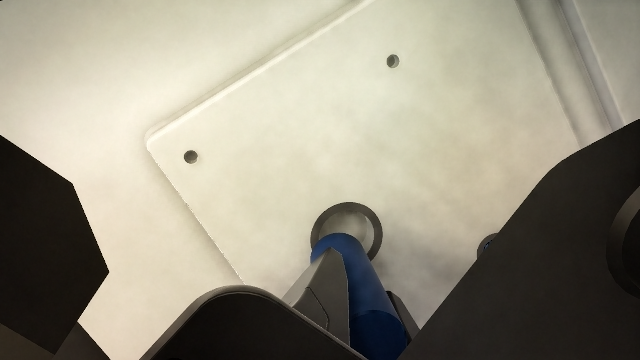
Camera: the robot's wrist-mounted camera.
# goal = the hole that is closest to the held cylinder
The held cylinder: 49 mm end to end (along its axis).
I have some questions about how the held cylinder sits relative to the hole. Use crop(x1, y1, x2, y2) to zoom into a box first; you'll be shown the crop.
crop(220, 120, 460, 360)
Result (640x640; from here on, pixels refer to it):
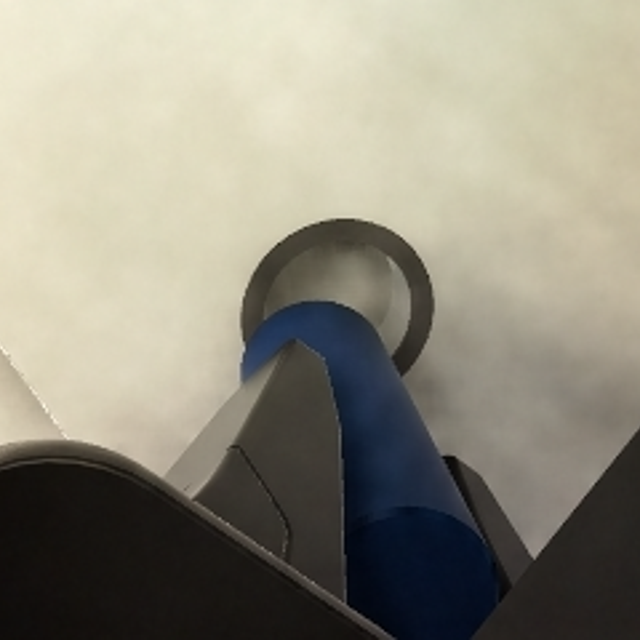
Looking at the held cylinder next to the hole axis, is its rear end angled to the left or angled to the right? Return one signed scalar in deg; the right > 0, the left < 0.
-4
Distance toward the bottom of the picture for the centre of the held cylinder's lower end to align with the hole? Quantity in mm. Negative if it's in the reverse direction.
-5.6
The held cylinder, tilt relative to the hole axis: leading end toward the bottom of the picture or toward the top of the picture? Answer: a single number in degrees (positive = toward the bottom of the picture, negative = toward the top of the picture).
0
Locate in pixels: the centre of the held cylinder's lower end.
(313, 368)
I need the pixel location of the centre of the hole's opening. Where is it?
(338, 314)
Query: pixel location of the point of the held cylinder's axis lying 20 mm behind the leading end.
(342, 446)
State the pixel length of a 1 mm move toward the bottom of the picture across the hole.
8.5
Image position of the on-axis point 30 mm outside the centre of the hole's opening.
(414, 423)
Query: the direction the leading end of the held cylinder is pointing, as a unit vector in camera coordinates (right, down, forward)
[-0.11, -0.25, 0.96]
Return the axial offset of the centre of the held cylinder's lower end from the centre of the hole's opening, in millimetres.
1.5 mm
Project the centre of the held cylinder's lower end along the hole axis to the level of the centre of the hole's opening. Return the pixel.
(310, 363)
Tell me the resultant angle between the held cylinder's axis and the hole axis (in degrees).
4°
